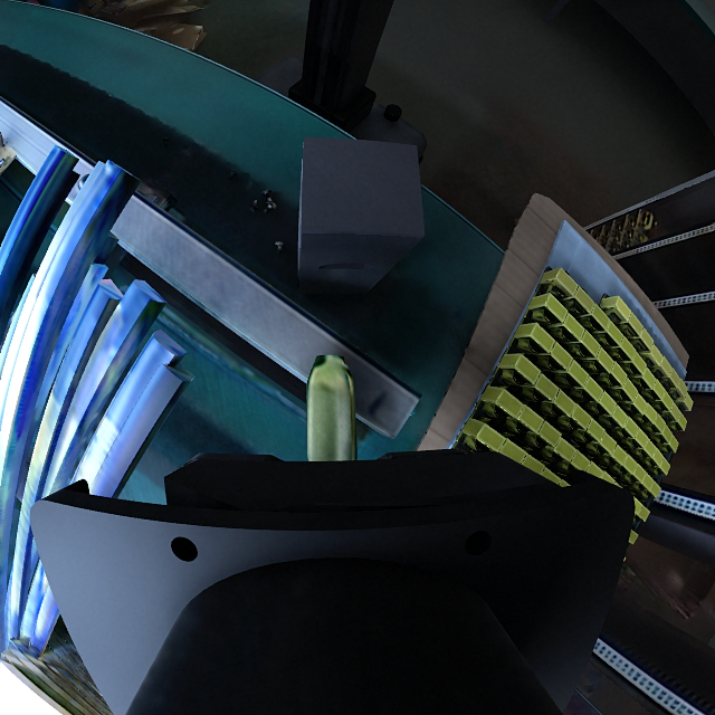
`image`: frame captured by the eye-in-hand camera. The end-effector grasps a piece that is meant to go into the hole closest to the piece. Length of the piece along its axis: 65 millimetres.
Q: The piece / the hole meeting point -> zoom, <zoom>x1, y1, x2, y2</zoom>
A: <zoom>170, 200, 450, 480</zoom>
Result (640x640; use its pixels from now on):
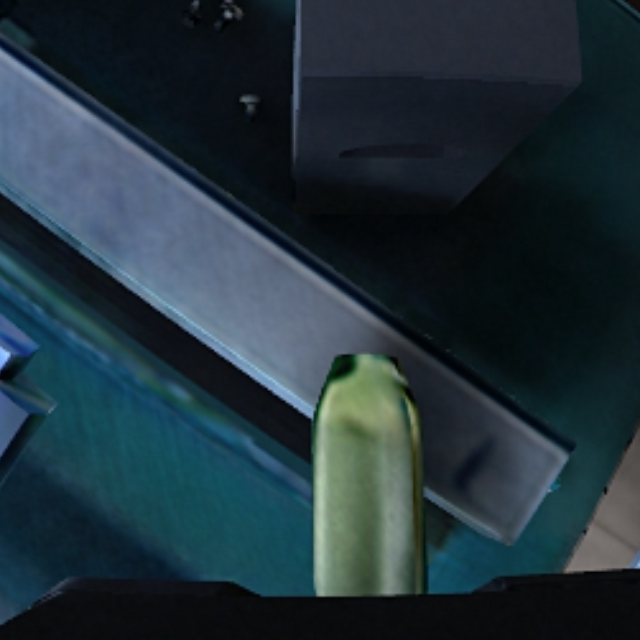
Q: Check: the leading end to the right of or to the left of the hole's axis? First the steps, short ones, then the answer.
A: Leading end at (366,354), hole at (404,150)
Gap along the axis ≈ 38.1 mm
Pushed straight in, it lands at (363,143)
Its miss has a component of 41.0 px to the left
Scale that way ≈ 5.44 px/mm
Offset = 41.0 / 5.44 = 7.5 mm
Final answer: Left
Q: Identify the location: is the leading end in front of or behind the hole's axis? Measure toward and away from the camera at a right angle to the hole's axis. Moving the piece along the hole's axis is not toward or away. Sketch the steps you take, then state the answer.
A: Leading end at (366,354), hole at (404,150)
Gap along the axis ≈ 38.1 mm
Pushed straight in, it lands at (363,143)
Its miss has a component of 8.0 px toward the viewer
Scale that way ≈ 1.46 px/mm
Offset = 8.0 / 1.46 = 5.5 mm
Final answer: In front
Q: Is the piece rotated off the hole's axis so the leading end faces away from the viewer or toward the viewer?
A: Away
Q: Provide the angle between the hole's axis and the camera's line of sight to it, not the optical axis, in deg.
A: 75
